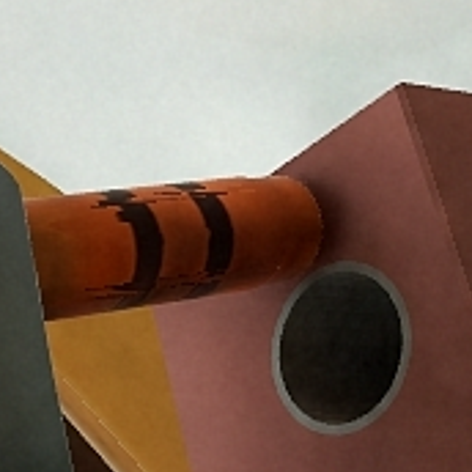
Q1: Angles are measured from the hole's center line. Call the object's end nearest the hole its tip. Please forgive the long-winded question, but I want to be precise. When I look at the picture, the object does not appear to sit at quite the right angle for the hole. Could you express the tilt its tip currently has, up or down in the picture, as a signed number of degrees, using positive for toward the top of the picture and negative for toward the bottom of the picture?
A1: +9°
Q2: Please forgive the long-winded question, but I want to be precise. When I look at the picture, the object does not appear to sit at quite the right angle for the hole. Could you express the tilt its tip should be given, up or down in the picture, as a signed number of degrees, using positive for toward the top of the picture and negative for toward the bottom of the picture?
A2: -9°
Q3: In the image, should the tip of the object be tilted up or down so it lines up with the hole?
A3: down
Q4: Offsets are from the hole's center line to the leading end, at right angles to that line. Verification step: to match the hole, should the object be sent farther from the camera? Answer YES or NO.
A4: NO
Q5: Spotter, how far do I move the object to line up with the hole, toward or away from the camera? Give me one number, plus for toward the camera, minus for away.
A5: +5.2 mm
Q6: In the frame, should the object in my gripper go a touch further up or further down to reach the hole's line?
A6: down
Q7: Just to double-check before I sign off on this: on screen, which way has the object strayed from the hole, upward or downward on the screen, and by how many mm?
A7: Upward, 8.0 mm
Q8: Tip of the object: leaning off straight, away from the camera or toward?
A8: Away
